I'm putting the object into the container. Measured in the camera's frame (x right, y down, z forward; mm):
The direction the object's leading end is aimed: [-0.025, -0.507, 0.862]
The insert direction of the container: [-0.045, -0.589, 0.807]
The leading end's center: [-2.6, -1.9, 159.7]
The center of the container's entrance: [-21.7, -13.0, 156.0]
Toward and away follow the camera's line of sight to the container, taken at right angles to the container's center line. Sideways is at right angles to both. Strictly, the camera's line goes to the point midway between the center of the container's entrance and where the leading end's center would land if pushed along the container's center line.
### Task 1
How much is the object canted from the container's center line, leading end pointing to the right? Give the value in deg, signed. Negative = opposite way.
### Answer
2
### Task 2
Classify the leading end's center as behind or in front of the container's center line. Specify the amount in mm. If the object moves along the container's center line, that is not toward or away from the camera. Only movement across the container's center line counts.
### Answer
9.8 mm behind
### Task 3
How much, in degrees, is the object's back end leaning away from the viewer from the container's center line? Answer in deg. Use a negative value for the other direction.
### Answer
-6
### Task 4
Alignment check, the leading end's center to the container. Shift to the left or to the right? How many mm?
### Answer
19.7 mm left
